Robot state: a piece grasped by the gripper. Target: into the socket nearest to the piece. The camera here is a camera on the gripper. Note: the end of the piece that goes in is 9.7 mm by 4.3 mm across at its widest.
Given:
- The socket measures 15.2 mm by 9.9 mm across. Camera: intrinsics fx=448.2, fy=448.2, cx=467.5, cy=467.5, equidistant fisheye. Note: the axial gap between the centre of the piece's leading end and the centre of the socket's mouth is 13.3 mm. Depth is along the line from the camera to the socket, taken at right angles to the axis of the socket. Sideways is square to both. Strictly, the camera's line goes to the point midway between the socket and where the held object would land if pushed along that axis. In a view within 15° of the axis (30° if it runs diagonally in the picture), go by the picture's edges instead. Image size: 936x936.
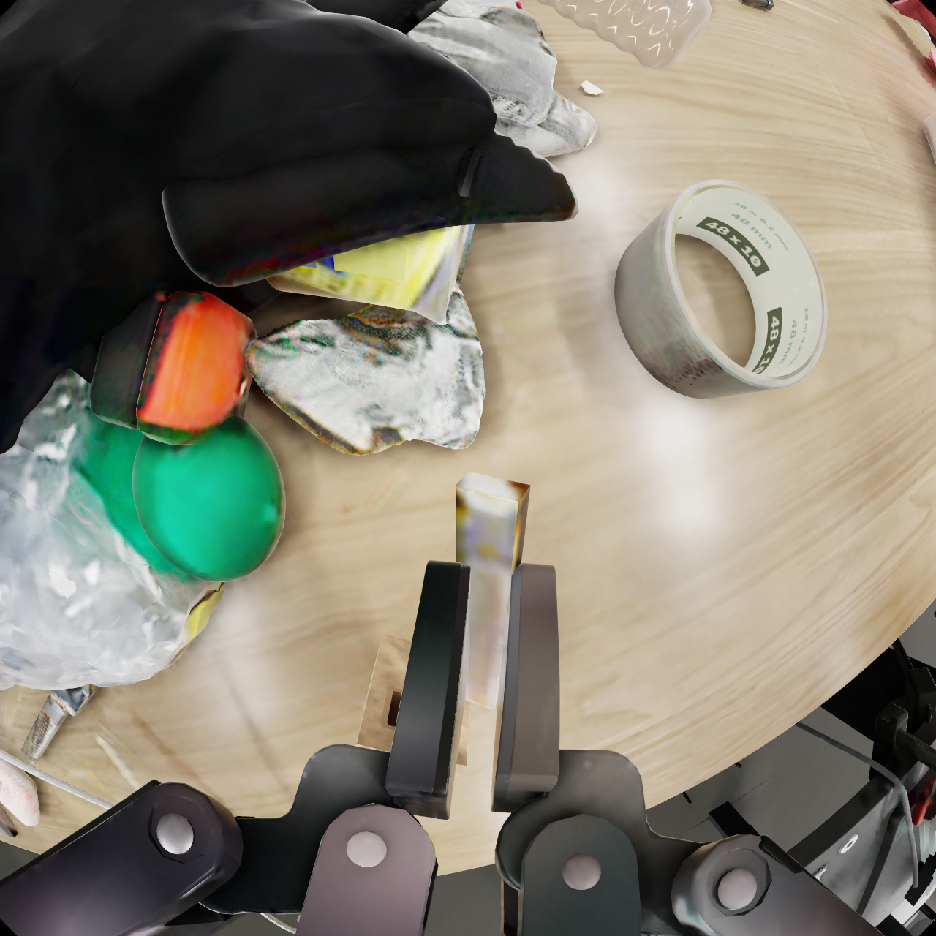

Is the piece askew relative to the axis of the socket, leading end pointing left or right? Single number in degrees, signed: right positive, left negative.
13.8

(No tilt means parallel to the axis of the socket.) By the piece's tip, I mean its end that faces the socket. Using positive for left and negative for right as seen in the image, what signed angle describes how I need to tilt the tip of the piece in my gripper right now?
13.8°

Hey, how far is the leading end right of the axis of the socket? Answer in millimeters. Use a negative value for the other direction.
10.1

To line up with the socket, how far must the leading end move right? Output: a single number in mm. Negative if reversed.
-10.1

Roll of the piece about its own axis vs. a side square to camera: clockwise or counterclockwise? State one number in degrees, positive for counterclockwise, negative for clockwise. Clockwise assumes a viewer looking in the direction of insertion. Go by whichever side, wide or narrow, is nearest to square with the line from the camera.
-23.3

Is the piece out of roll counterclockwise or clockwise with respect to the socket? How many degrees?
Clockwise, 23.3°

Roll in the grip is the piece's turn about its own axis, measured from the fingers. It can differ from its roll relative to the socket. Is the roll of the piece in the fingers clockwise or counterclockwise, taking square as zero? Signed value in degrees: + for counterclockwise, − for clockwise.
-22.5

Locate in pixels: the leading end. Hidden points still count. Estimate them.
(478, 697)

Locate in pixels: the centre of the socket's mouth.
(420, 714)

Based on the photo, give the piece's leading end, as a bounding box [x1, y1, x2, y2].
[455, 683, 501, 713]

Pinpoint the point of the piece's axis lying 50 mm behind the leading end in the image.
(487, 524)

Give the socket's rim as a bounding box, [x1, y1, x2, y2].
[386, 690, 452, 737]

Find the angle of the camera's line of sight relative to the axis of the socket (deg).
28.2°

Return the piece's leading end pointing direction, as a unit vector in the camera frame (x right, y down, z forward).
[-0.01, 0.86, 0.52]

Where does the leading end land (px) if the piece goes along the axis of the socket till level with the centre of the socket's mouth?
(463, 722)

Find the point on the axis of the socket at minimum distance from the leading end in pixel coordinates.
(432, 688)
